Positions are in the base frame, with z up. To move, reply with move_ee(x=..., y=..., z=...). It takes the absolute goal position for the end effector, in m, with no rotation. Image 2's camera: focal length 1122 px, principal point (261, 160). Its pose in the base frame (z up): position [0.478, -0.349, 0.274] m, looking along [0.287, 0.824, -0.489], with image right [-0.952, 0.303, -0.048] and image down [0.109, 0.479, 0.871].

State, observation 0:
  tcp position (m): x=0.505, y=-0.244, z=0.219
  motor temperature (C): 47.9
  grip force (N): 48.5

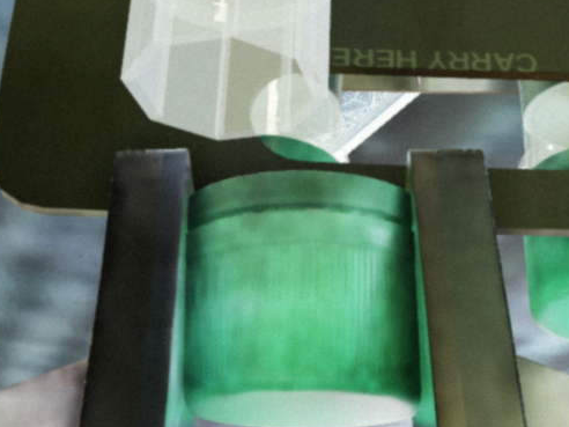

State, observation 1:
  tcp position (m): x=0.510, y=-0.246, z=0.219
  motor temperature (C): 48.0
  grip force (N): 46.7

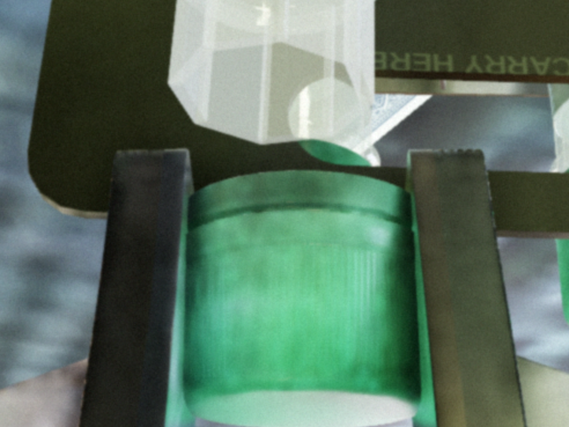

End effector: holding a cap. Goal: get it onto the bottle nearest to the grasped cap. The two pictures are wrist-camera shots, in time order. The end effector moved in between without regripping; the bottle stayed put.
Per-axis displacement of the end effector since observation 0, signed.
x=0.005, y=-0.002, z=0.000
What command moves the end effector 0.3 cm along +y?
move_ee(x=0.510, y=-0.243, z=0.219)
